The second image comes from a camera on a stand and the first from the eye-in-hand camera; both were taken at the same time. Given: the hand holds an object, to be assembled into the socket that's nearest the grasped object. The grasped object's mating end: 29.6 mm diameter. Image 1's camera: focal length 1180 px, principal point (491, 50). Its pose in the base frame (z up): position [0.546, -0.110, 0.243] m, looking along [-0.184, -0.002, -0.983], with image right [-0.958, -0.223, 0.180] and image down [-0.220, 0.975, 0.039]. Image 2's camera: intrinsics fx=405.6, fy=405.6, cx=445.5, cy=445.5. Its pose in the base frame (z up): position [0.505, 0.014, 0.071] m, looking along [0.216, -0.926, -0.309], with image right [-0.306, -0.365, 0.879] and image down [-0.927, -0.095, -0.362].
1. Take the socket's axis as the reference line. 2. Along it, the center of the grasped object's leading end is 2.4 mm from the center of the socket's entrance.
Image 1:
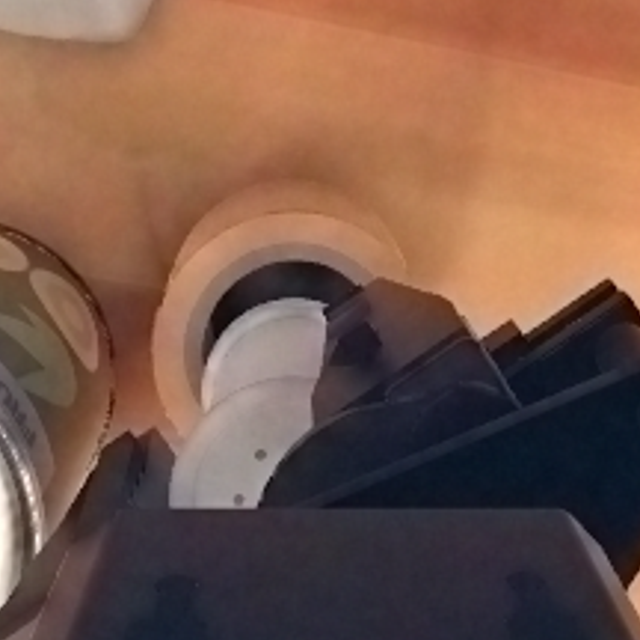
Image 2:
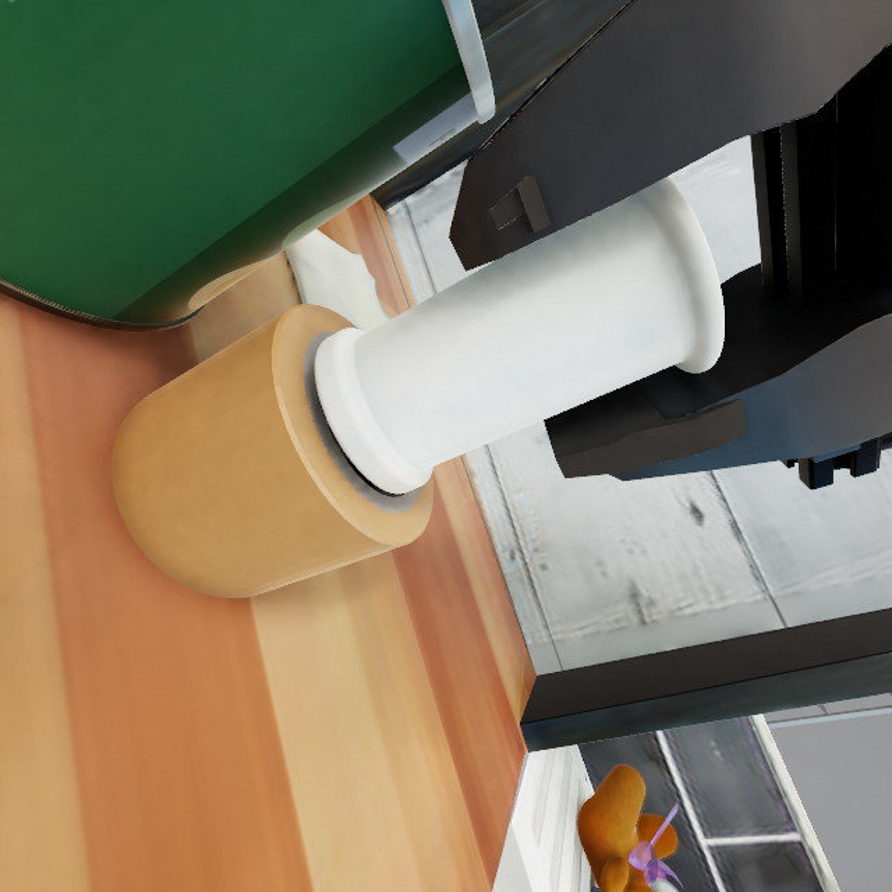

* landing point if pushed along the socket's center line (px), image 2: (358, 421)
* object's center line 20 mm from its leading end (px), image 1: (290, 419)
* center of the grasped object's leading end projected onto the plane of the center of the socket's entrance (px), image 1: (291, 378)
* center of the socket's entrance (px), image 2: (373, 421)

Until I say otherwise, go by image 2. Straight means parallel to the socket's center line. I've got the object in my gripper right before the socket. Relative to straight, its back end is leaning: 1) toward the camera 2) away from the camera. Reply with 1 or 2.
2

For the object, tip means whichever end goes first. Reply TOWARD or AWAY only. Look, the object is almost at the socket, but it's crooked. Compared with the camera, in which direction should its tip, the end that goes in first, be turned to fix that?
AWAY
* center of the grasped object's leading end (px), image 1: (291, 383)

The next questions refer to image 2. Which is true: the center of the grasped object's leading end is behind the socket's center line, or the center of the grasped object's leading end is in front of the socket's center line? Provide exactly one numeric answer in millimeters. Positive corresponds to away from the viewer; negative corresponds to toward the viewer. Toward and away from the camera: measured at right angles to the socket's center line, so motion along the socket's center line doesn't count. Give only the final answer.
-5.4
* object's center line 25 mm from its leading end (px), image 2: (499, 353)
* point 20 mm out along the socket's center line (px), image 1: (293, 383)
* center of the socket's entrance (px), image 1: (292, 347)
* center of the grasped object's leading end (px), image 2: (369, 416)
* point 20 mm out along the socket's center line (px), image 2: (466, 377)
